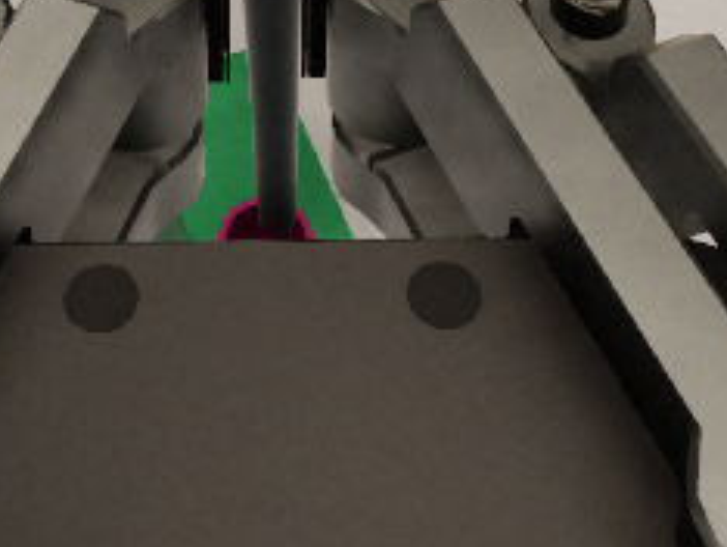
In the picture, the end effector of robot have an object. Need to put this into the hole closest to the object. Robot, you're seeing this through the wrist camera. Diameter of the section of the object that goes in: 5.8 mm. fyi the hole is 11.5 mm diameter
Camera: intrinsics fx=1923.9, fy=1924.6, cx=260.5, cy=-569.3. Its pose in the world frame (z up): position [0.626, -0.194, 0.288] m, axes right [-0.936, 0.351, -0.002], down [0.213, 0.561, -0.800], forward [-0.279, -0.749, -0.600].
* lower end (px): (277, 220)
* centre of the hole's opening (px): (265, 240)
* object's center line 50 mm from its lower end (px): (272, 31)
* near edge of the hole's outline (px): (265, 279)
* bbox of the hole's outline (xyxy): [225, 203, 306, 279]
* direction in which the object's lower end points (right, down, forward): [0.02, 0.74, 0.67]
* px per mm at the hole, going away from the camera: 6.6
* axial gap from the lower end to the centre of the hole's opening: 1.1 mm
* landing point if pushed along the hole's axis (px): (277, 224)

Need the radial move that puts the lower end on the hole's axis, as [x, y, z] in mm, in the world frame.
[2.4, 1.7, 0.0]

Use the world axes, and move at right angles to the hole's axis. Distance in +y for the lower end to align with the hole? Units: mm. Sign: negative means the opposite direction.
+1.7

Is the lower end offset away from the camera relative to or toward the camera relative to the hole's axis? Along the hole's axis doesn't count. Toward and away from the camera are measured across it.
away

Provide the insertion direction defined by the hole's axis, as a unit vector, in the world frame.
[0.00, 0.00, -1.00]

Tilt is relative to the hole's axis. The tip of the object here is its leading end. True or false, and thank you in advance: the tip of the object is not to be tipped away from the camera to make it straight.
True

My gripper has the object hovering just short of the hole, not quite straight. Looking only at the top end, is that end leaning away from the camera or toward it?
Toward the camera.
